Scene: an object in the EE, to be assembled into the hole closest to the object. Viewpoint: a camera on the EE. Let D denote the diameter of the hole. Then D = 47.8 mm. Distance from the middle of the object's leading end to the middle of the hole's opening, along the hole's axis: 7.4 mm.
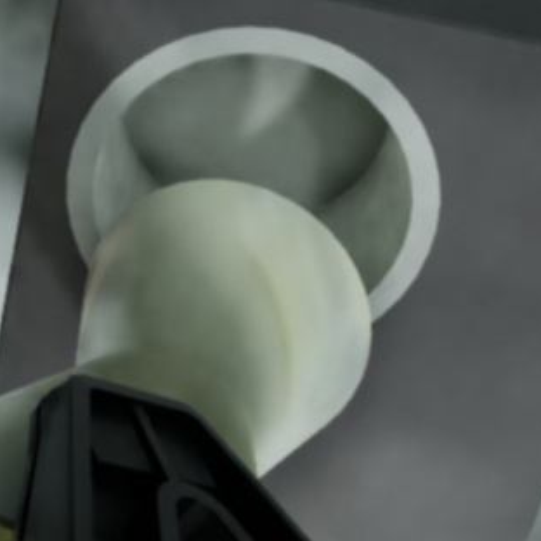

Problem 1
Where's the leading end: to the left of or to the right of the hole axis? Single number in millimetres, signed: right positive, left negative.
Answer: -3.0
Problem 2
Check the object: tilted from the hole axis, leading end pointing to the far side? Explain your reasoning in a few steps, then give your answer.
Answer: Leading end at [224, 318]
20 mm back along its center line: [189, 379]
If it were straight, that would be at [218, 398]
The difference has a component of 14.8 px to the near side
At about 6.13 px/mm, that's 14.8 / 6.13 = 2.4 mm
Its rear end leans asin(2.4 / 20) = 7° that way, so its leading end points to the far side
Answer: yes
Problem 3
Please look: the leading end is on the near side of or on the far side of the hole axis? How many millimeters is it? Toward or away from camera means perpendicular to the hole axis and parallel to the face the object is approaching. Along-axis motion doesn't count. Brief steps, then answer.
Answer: Leading end at [224, 318], hole at [251, 202]
Gap along the axis ≈ 7.4 mm
Pushed straight in, it lands at [225, 292]
Its miss has a component of 92.0 px to the far side
Scale that way ≈ 5.74 px/mm
Offset = 92.0 / 5.74 = 16.0 mm
Answer: far side, 16.0 mm
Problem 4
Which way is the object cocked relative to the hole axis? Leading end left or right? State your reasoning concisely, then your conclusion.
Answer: Leading end at [224, 318]
20 mm back along its center line: [189, 379]
If it were straight, that would be at [218, 398]
The difference has a component of 29.8 px left
At about 7.37 px/mm, that's 29.8 / 7.37 = 4.0 mm
Its rear end leans asin(4.0 / 20) = 12° that way, so its leading end points right
Answer: right
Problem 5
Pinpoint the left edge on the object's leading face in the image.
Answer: [85, 296]
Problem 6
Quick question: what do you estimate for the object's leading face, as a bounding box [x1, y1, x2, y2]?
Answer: [85, 179, 370, 451]
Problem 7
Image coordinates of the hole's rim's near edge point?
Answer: [260, 53]
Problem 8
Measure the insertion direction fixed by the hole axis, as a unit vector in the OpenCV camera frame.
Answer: [0.08, -0.39, 0.92]
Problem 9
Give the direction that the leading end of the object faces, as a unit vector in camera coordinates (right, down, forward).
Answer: [0.28, -0.26, 0.93]
